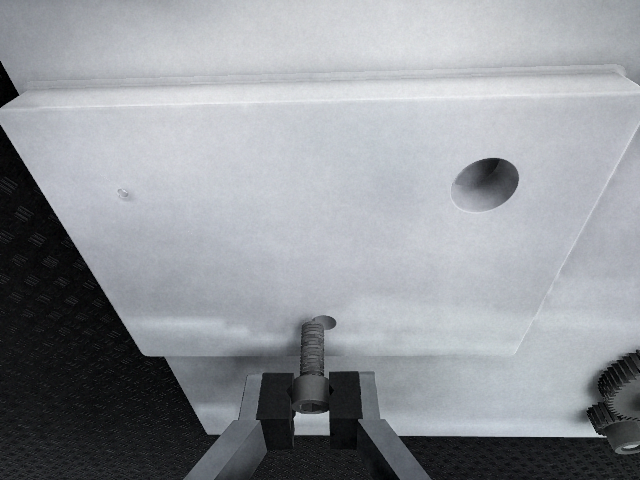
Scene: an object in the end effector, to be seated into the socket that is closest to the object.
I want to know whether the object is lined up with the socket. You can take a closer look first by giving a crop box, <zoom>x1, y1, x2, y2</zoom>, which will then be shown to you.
<zoom>260, 280, 410, 430</zoom>
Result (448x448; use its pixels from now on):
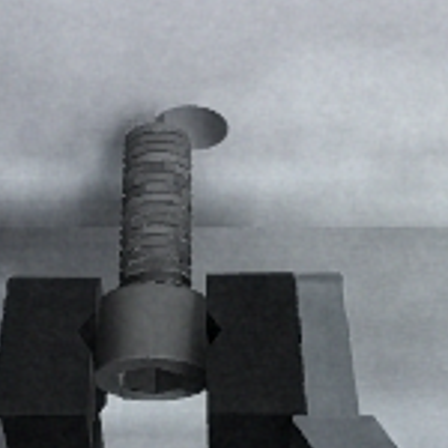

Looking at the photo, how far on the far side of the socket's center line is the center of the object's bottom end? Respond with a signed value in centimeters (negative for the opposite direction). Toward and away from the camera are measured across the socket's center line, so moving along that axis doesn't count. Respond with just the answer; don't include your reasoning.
-0.02

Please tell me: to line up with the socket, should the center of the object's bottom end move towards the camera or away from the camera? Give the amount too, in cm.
Away, 0.02 cm

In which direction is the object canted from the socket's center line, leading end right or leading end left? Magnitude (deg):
Left, 1°

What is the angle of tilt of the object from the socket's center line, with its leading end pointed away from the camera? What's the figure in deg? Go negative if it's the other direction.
-6

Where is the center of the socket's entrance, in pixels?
(190, 129)

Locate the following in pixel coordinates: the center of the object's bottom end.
(158, 140)

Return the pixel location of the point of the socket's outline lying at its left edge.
(153, 128)

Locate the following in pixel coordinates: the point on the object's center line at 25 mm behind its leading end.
(153, 349)

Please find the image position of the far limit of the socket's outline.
(189, 151)

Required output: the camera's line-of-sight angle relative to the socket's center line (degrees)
54°

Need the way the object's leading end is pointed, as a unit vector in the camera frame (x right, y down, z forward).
[0.01, -0.73, 0.68]

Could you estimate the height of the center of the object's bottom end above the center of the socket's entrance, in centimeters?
0.19 cm

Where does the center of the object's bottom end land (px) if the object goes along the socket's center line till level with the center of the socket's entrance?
(158, 127)
